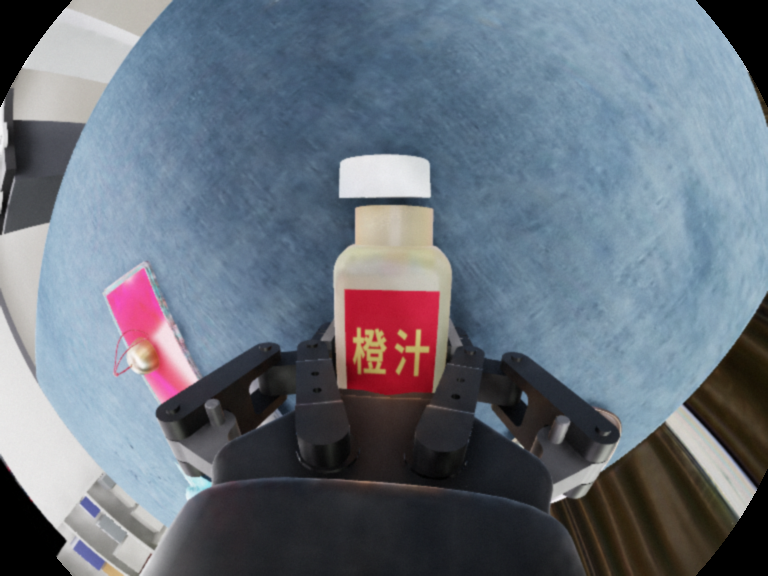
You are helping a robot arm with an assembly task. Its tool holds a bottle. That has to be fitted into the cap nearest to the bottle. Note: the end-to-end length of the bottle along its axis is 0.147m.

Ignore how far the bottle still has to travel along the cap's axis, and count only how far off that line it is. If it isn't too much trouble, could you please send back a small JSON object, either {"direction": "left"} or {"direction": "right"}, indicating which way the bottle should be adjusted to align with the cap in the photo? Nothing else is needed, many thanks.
{"direction": "left"}

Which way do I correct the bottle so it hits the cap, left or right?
left

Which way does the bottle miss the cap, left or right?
right

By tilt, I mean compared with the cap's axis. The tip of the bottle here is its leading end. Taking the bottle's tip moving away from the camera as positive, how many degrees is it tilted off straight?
7°
